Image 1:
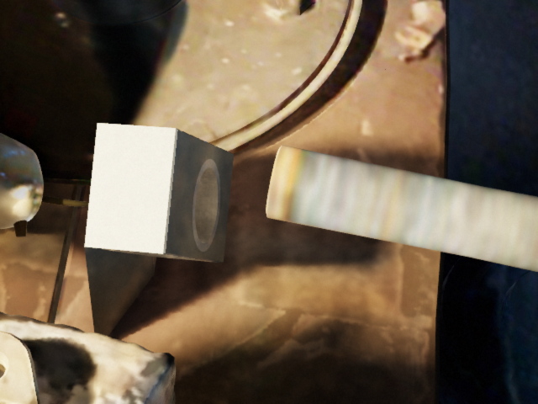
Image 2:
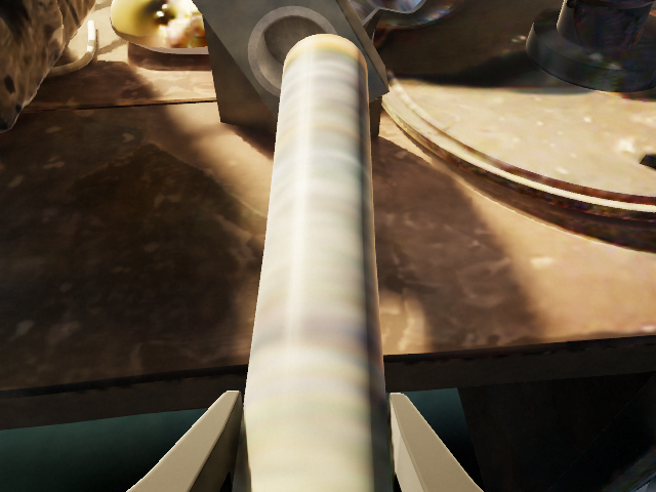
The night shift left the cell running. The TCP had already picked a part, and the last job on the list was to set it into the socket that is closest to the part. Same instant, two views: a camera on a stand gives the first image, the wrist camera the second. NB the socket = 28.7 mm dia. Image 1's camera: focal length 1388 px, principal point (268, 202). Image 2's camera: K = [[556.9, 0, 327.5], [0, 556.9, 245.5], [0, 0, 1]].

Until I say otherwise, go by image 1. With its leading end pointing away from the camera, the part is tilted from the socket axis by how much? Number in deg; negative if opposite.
-10
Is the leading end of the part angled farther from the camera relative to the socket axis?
No
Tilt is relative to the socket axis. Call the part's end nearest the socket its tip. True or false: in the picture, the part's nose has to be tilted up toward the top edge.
False
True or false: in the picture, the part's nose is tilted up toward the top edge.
True
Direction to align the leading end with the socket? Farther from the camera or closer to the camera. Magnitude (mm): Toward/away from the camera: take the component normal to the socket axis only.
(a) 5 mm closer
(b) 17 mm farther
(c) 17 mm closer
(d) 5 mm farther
a
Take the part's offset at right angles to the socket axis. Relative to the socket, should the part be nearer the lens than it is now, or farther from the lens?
Nearer
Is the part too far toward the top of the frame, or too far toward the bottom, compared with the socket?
Too far toward the top
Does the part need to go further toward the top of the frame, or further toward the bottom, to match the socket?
Further toward the bottom
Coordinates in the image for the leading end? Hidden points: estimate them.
(272, 180)
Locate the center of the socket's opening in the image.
(206, 205)
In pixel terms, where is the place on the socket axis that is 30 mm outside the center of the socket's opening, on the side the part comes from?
(283, 211)
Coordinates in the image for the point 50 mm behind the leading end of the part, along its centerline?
(402, 207)
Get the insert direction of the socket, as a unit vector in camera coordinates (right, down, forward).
[-0.97, -0.08, 0.25]
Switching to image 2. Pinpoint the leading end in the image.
(325, 71)
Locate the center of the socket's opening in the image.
(295, 55)
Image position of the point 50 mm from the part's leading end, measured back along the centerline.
(322, 172)
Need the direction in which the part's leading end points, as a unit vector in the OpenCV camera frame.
[0.01, -0.76, 0.65]
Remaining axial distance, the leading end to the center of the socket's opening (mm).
24 mm
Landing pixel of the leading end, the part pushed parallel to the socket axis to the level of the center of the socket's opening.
(326, 49)
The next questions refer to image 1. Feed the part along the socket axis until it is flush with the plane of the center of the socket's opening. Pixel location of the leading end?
(212, 176)
